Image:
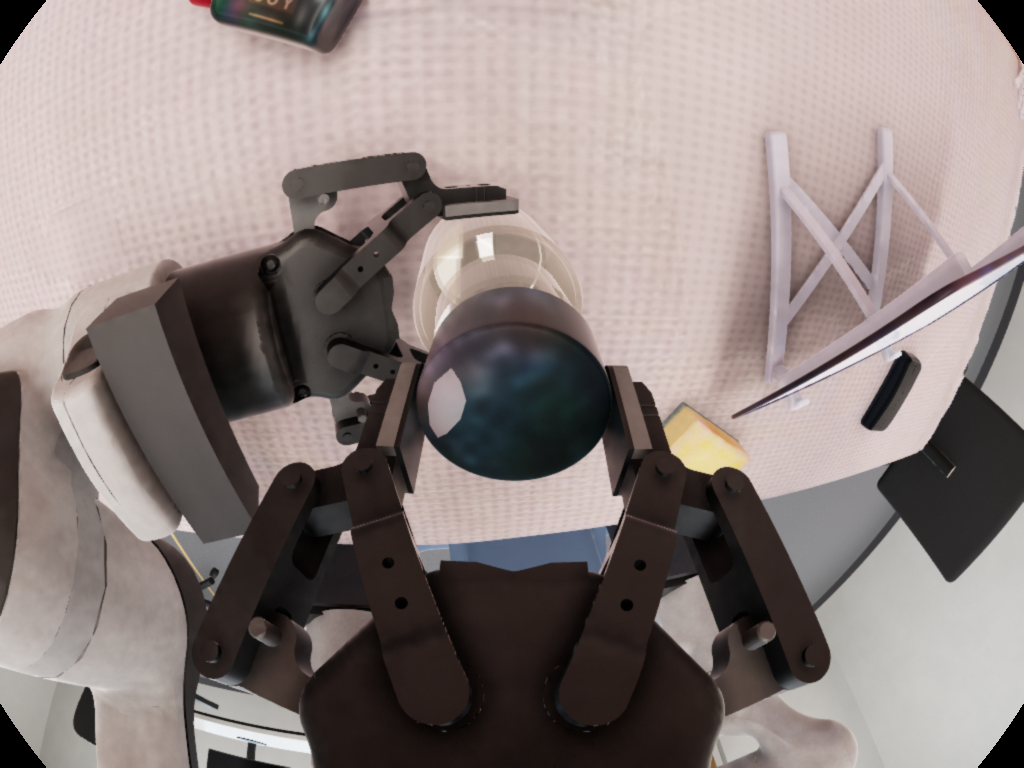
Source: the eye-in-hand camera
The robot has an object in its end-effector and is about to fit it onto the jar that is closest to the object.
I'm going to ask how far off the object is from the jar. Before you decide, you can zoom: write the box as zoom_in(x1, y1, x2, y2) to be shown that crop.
zoom_in(360, 220, 640, 500)
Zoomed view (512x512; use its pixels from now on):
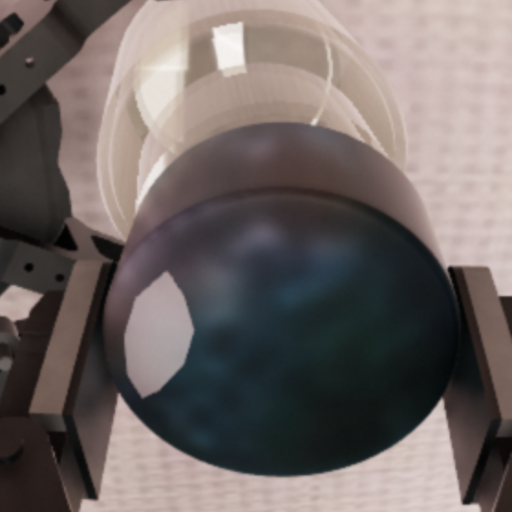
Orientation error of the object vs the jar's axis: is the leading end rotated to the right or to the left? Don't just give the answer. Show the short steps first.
Leading end at (282, 266)
20 mm back along its center line: (281, 327)
If it were straight, that would be at (298, 325)
The difference has a component of 16.3 px to the left
At about 5.82 px/mm, that's 16.3 / 5.82 = 2.8 mm
Its rear end leans asin(2.8 / 20) = 8° that way, so its leading end points to the right
Answer: Right
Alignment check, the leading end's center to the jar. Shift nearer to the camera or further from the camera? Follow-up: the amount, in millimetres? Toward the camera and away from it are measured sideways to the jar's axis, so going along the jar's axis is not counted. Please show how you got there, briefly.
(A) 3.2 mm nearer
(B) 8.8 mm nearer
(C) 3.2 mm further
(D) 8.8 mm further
Leading end at (282, 266), jar at (272, 232)
Gap along the axis ≈ 8.3 mm
Pushed straight on, it lands at (276, 245)
Its miss has a component of 13.6 px further from the camera
Scale that way ≈ 4.29 px/mm
Offset = 13.6 / 4.29 = 3.2 mm
Answer: A
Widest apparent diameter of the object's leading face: 306 px
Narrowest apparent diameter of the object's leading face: 261 px
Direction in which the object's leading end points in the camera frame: [0.01, -0.56, 0.83]
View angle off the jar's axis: 29 deg
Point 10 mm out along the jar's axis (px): (279, 257)
